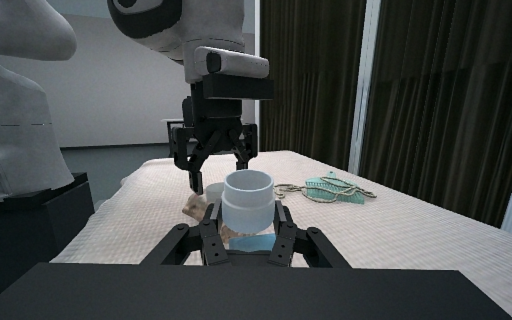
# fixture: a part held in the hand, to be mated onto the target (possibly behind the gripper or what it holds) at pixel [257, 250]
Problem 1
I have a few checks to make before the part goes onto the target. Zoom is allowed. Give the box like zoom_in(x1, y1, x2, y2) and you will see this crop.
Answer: zoom_in(160, 150, 310, 300)
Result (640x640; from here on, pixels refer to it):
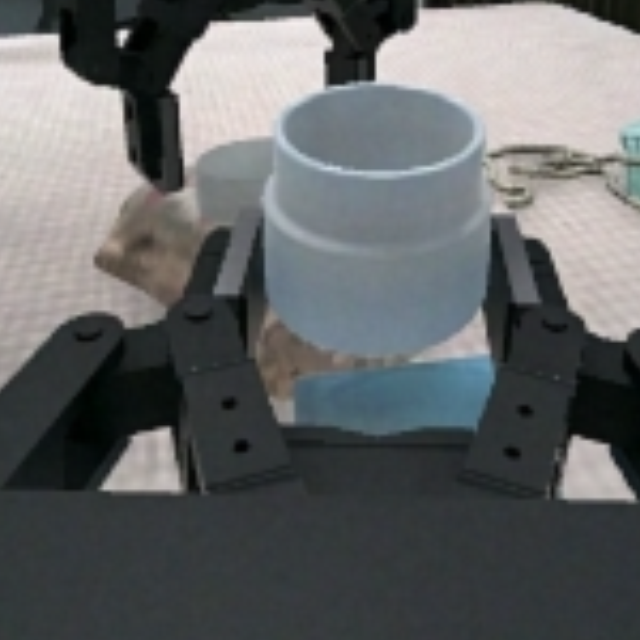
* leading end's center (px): (376, 284)
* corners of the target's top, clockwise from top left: (293, 377), (492, 352), (562, 488), (310, 527)
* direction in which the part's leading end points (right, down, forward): [-0.03, 0.93, 0.36]
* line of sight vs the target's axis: 53°
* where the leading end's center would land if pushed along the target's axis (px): (378, 393)
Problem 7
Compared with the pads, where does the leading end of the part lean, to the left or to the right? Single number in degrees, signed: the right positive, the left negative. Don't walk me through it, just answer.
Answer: 1
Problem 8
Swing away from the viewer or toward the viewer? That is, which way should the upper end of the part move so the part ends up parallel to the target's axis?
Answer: away
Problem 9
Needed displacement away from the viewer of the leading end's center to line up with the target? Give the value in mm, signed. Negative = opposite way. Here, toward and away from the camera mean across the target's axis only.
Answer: -12
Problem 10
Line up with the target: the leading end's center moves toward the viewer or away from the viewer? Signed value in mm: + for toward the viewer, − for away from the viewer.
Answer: 12
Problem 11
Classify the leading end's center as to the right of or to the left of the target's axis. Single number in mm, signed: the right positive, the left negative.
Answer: -8
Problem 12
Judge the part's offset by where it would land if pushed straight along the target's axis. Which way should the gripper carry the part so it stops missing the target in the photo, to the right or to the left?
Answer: It should carry it to the right.
